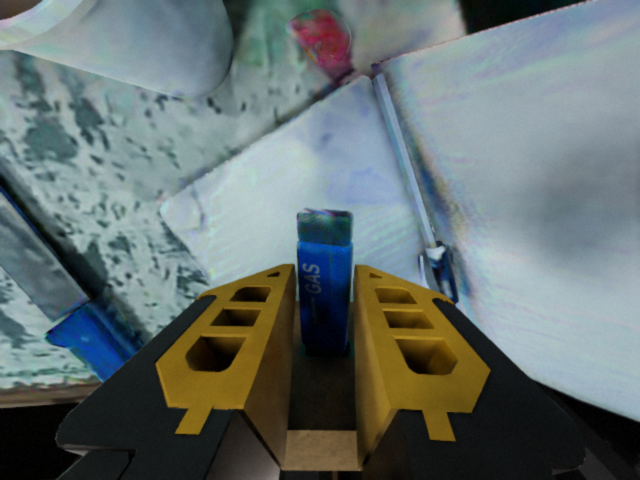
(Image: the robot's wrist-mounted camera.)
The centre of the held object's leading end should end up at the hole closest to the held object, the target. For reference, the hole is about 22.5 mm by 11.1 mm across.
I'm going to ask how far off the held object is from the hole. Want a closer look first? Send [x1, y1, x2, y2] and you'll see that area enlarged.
[220, 170, 440, 390]
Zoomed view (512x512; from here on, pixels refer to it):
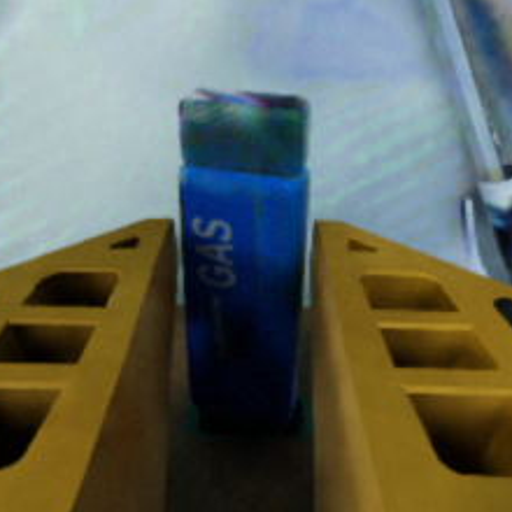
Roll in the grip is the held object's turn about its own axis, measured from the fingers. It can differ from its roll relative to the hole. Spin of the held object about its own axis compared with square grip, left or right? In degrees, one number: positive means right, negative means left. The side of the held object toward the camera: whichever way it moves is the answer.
-15
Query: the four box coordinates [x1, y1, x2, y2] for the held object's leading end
[187, 376, 295, 437]
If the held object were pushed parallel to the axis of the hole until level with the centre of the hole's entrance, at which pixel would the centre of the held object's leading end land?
(242, 412)
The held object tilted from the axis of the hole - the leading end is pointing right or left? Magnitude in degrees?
1 deg right
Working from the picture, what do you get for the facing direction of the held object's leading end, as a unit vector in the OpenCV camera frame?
[0.00, 0.91, 0.41]
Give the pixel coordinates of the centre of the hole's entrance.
(250, 413)
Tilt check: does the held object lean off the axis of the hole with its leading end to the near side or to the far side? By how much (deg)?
5 deg to the far side
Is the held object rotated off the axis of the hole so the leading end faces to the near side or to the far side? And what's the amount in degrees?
5 deg to the far side
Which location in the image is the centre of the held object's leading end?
(242, 405)
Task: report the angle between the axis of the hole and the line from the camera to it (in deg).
45
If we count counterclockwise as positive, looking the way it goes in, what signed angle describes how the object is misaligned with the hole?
-18°
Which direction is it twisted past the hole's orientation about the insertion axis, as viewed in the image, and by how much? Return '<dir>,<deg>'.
clockwise,18
